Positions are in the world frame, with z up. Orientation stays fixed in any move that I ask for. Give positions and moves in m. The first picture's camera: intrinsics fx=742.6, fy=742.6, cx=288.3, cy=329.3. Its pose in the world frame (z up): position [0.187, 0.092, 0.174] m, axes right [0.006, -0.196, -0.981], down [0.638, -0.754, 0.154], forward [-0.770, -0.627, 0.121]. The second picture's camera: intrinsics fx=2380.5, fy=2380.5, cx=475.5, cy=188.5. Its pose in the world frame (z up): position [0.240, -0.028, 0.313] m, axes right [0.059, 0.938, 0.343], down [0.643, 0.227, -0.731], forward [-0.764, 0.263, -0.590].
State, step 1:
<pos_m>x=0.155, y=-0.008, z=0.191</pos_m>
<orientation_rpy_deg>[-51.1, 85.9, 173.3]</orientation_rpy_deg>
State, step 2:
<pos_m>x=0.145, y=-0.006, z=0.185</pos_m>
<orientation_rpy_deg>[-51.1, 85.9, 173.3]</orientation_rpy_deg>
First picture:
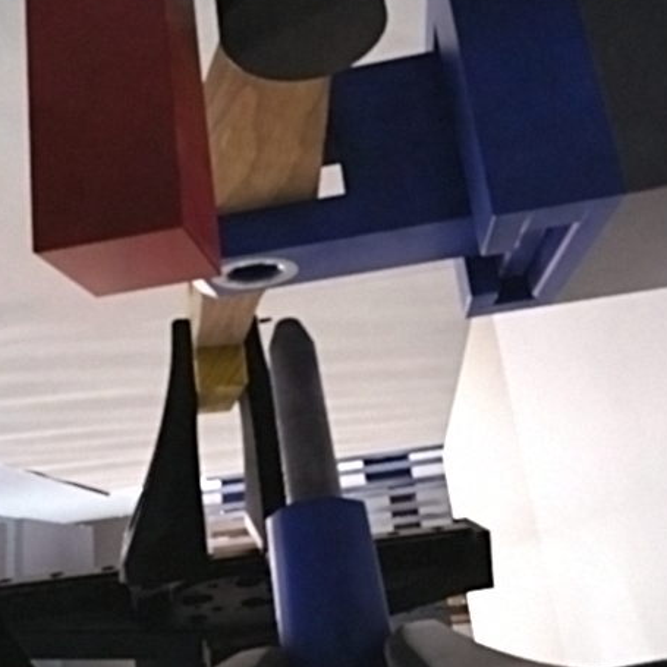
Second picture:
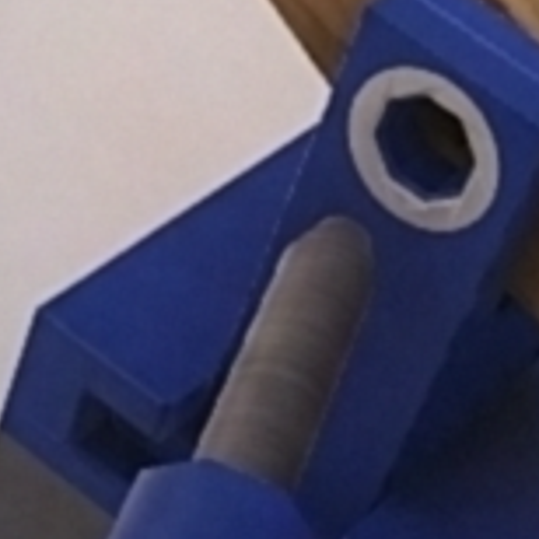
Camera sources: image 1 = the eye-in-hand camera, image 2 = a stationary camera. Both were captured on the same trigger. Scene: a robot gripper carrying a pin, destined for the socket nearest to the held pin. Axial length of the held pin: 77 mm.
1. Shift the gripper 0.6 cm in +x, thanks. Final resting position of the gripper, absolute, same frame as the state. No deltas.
x=0.151, y=-0.006, z=0.185

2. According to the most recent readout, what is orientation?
[-51.1, 85.9, 173.3]

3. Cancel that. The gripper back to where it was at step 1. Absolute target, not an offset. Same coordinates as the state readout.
x=0.155, y=-0.008, z=0.191

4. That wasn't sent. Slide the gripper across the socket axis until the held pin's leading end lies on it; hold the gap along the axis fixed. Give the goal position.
x=0.145, y=-0.006, z=0.190
